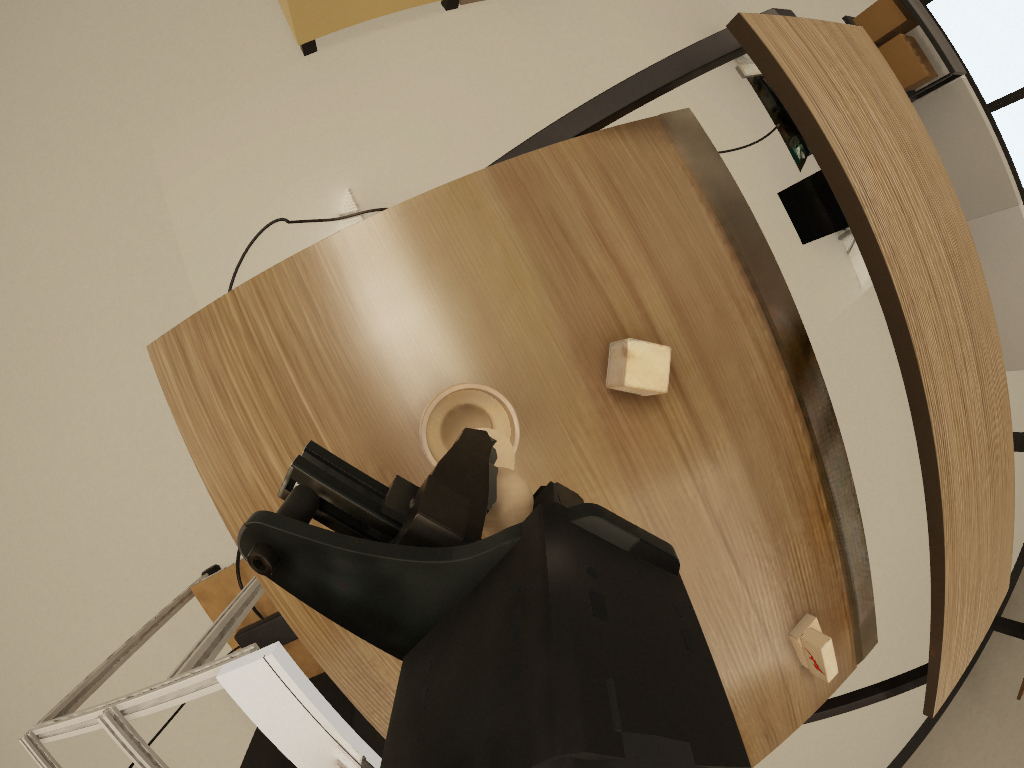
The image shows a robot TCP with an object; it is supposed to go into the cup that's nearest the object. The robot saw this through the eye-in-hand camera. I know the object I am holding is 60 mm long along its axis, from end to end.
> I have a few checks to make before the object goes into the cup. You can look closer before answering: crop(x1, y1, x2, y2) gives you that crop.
crop(330, 320, 550, 540)
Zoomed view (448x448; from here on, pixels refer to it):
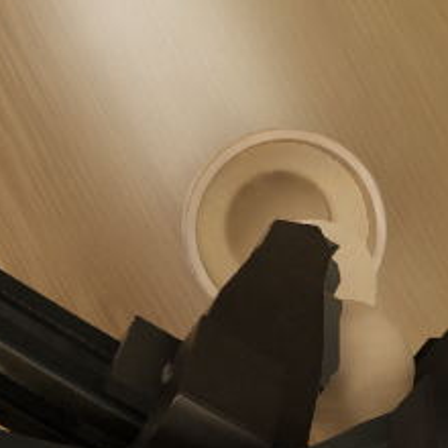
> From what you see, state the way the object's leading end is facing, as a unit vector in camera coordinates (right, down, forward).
[-0.15, -0.09, 0.98]
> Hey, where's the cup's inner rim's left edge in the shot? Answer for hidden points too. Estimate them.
(195, 230)
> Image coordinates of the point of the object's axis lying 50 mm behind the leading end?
(343, 371)
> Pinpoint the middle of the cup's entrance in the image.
(287, 230)
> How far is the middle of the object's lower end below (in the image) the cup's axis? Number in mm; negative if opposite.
+7.5
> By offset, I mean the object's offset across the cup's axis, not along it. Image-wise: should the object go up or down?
Up
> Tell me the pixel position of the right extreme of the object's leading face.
(376, 281)
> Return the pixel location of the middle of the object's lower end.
(312, 282)
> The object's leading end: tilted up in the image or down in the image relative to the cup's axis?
Up
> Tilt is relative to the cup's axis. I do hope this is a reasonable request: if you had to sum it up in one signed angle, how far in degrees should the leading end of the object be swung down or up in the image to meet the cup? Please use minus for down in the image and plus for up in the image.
-7.3°
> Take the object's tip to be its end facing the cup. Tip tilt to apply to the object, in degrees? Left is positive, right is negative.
+3.4°
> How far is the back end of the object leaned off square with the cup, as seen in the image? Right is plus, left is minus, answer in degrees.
-3.4°
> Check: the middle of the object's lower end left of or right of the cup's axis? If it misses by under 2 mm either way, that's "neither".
neither
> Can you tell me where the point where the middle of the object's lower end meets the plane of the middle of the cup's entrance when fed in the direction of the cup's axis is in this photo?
(288, 262)
